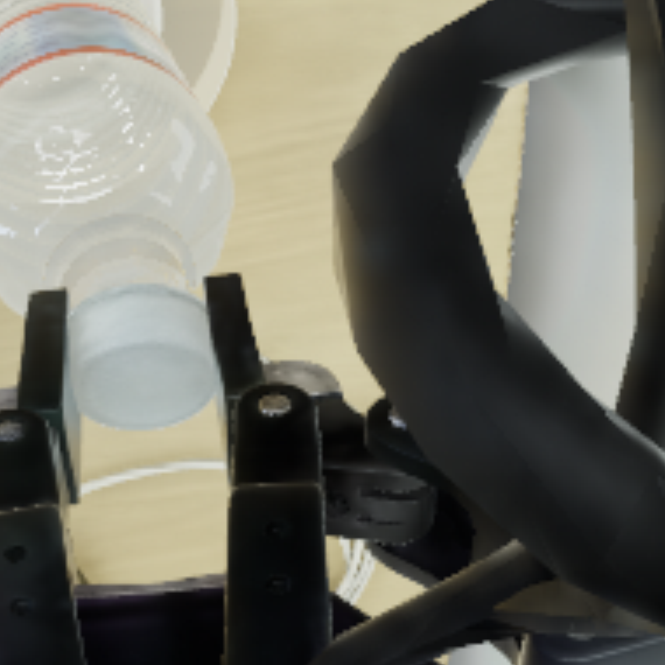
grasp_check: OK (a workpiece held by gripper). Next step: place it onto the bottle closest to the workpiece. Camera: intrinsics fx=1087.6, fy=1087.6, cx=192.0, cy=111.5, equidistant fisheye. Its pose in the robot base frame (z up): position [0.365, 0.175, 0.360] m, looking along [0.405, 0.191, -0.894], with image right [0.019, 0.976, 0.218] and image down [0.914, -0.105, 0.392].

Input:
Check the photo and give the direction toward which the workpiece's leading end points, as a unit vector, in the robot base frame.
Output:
[-0.25, 0.12, -0.96]

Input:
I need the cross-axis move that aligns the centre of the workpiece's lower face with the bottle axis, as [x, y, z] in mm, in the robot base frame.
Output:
[2.3, 0.0, 0.0]

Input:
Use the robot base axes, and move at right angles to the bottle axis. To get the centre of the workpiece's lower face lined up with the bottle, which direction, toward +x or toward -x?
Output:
+x

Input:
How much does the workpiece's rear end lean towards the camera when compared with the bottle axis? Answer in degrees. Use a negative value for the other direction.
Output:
-13

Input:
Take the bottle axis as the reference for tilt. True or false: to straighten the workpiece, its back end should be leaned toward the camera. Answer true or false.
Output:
true

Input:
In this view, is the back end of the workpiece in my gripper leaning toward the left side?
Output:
Yes

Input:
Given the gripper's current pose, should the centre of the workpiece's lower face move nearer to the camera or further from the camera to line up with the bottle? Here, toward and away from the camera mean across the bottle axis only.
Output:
further

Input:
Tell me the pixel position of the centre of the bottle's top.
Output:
(129,314)

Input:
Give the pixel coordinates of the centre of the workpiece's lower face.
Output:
(139,336)

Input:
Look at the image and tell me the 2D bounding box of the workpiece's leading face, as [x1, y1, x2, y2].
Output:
[58, 282, 219, 385]

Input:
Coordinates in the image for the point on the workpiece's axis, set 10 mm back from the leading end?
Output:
(143,380)

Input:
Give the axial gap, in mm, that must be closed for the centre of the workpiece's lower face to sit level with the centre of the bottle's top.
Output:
11 mm

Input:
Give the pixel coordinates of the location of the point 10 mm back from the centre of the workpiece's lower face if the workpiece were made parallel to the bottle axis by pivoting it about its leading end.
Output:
(149,369)

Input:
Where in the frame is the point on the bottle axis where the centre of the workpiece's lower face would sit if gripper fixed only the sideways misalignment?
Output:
(139,346)

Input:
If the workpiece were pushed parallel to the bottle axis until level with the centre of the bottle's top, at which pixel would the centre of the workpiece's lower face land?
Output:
(129,305)

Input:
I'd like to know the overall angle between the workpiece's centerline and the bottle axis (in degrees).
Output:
16
